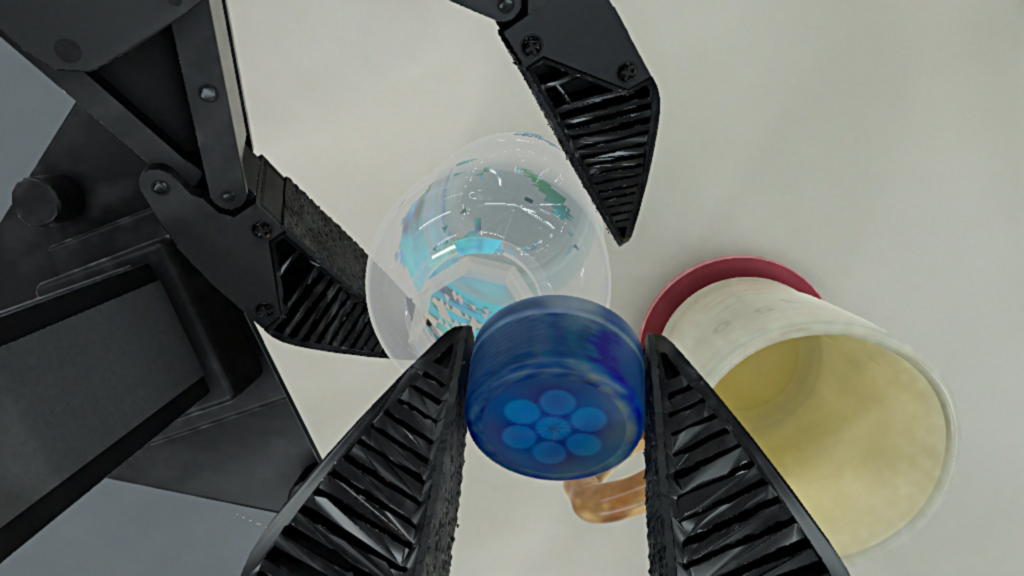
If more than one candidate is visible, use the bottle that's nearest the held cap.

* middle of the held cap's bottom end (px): (557, 359)
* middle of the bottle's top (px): (472, 332)
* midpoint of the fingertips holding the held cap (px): (558, 333)
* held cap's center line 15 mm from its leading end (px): (553, 421)
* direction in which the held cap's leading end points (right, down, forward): [0.09, -0.62, 0.78]
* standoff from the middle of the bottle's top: 8 mm
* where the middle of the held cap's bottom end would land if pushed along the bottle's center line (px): (556, 346)

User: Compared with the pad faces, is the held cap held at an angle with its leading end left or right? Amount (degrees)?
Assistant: 0 degrees

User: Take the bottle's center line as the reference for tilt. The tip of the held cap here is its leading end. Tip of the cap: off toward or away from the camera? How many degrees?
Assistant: Toward, 25°

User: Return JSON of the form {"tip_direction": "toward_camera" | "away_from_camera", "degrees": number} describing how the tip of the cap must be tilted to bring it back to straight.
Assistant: {"tip_direction": "away_from_camera", "degrees": 25}

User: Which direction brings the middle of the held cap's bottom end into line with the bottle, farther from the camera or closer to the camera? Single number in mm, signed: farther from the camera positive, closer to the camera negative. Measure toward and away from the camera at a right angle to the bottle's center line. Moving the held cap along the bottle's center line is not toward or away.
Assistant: 0
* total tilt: 25 degrees
